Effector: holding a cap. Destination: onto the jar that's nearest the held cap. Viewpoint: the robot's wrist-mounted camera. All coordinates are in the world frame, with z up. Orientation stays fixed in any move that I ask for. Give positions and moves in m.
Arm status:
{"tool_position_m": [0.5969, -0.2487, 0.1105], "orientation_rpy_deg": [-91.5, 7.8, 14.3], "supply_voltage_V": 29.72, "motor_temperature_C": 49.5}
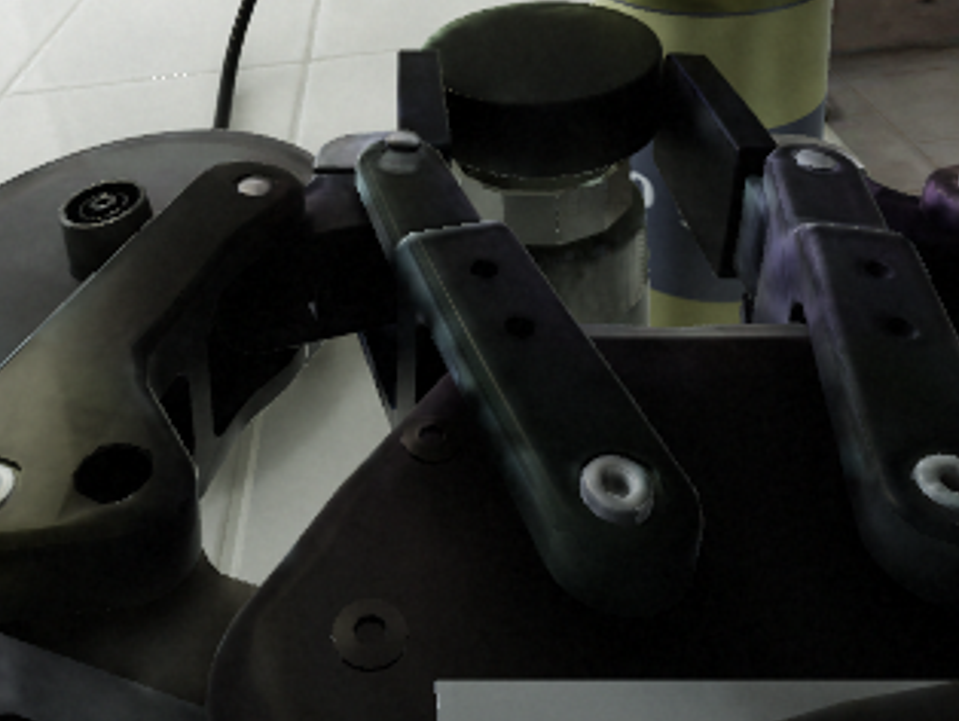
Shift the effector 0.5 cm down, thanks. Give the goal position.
[0.5969, -0.2487, 0.1055]
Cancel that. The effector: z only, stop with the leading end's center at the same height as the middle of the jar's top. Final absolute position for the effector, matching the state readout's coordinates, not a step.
[0.5969, -0.2487, 0.0972]
